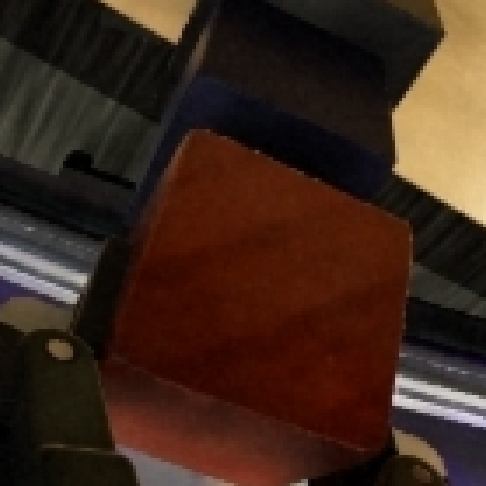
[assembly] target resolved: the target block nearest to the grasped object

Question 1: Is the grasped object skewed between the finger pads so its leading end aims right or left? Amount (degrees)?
0 degrees
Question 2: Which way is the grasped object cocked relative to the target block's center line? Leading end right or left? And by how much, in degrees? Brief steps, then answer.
Leading end at (258, 231)
30 mm back along its center line: (226, 352)
If it were straight, that would be at (244, 334)
The difference has a component of 15.5 px left
At about 5.16 px/mm, that's 15.5 / 5.16 = 3.0 mm
Its back end leans asin(3.0 / 30) = 6° that way, so its leading end points right
Answer: right, 6 degrees
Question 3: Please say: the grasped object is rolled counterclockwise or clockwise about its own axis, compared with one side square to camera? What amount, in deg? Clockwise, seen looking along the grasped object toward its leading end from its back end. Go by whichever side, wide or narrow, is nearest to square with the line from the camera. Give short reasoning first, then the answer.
Across its leading end, its midline runs from (155, 186) to (354, 272)
Square to the camera, that would run from (150, 202) to (366, 259)
So it's rolled about 16° clockwise
Answer: clockwise, 16 degrees
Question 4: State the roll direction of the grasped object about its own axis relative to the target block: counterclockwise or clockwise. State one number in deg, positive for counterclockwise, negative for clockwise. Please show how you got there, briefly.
Across its leading end, its midline runs from (155, 186) to (354, 272)
Matched to the target block, that would run from (155, 186) to (355, 272)
So it's rolled about 0°
Answer: 0
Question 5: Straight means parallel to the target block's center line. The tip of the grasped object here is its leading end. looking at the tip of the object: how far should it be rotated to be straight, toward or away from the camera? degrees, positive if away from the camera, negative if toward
+15°
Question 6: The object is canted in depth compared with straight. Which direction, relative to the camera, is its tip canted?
Toward the camera
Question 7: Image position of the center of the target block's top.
(251, 196)
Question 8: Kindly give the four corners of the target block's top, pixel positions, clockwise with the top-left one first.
(196, 70), (398, 164), (295, 296), (120, 224)
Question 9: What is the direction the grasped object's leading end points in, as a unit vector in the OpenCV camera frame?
[0.22, -0.73, 0.65]
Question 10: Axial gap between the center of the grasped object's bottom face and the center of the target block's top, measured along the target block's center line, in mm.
10.6 mm
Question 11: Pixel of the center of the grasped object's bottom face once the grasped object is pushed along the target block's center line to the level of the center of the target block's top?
(262, 201)
